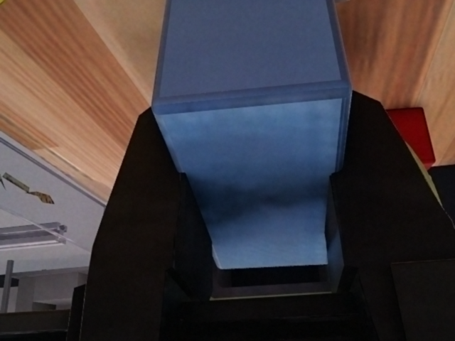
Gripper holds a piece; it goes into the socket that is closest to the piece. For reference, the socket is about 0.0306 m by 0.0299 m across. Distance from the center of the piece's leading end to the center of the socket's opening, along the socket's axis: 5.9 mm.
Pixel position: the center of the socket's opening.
(270, 227)
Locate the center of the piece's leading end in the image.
(270, 217)
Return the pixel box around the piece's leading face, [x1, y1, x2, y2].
[216, 168, 331, 271]
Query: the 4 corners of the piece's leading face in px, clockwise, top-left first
(219, 175), (319, 168), (331, 266), (216, 271)
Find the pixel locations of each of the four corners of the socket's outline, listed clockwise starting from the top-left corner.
(214, 180), (318, 171), (332, 281), (217, 288)
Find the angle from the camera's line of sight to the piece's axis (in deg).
29°
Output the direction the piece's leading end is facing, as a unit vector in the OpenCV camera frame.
[0.14, 0.57, 0.81]
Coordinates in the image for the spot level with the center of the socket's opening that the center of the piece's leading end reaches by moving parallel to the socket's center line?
(271, 223)
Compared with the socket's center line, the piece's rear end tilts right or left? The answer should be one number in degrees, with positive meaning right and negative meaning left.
-1
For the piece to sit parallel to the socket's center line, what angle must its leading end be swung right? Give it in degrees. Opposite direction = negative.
-1
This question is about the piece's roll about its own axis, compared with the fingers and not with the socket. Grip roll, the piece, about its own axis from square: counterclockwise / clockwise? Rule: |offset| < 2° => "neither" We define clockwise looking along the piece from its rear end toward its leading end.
neither
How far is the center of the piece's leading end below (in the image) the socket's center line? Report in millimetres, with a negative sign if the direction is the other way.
-1.3
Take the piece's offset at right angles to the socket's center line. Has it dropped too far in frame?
No
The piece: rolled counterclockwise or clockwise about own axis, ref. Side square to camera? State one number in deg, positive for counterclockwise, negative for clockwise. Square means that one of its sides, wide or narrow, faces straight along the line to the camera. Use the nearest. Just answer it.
-3
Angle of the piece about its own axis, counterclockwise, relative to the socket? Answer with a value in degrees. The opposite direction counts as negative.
-1
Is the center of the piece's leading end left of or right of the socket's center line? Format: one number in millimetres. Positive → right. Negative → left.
0.4
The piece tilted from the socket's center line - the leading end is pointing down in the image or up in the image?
down
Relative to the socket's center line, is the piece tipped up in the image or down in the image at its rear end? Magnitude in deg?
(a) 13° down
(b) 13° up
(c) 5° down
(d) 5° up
b
